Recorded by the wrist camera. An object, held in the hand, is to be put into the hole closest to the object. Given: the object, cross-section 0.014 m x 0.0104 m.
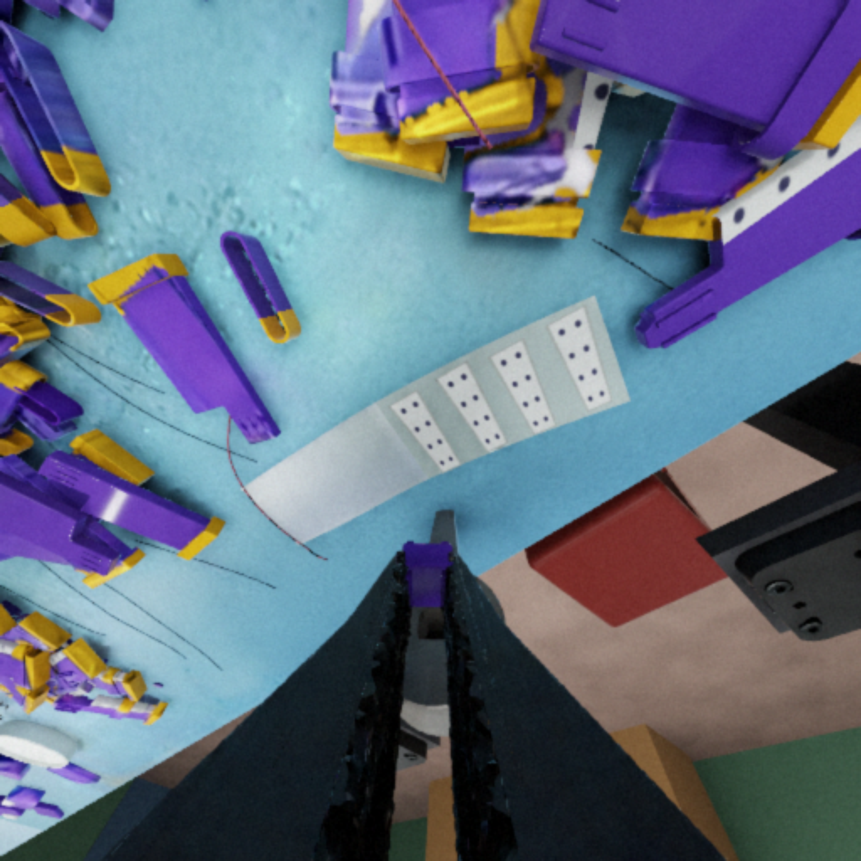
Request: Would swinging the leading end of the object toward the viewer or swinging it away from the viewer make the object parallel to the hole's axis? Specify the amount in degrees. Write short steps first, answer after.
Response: If it were straight, the object would be seen about 37° from end-on
It's seen about 25° from end-on
Its back end leans 37 - 25 = 12° toward the viewer, so its leading end points away from the viewer
=> 12 deg toward

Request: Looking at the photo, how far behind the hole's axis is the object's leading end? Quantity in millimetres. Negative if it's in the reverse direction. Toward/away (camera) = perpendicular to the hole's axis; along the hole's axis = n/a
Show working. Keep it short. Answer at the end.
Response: Leading end at [427, 596], hole at [437, 623]
Gap along the axis ≈ 26.2 mm
Pushed straight in, it lands at [440, 643]
Its miss has a component of 19.9 px toward the viewer
Scale that way ≈ 2.77 px/mm
Offset = 19.9 / 2.77 = 7.2 mm
=> -7.2

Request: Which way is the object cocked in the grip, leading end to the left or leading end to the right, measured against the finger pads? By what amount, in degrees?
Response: 0 deg

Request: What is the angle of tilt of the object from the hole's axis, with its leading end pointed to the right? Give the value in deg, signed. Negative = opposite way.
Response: -7
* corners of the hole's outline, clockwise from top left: [419, 609], [457, 608], [456, 639], [416, 639]
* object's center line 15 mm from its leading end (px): [427, 571]
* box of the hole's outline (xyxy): [416, 608, 457, 639]
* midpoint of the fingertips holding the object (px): [427, 567]
